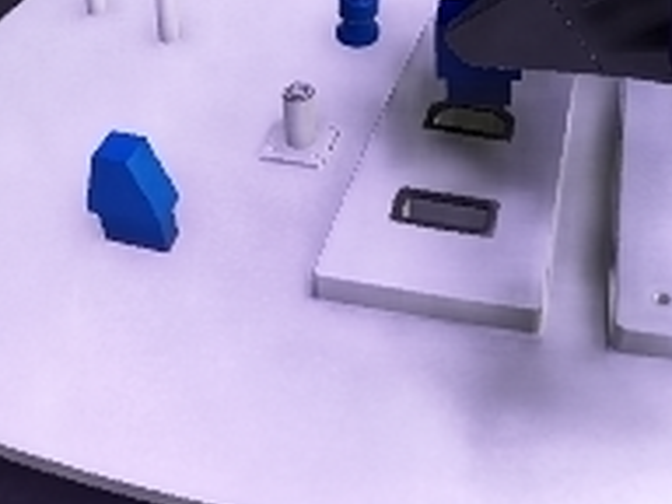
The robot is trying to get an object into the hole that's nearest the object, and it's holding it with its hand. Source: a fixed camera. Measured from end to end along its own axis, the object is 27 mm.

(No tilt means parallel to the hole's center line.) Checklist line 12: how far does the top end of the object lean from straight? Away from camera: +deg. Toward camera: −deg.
-9°
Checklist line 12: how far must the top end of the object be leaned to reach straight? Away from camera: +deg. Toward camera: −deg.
9°
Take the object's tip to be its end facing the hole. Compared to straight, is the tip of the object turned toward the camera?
No
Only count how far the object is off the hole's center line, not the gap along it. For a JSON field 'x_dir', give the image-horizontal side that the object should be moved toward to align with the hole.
left
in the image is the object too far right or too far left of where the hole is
too far right
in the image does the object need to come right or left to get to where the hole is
left
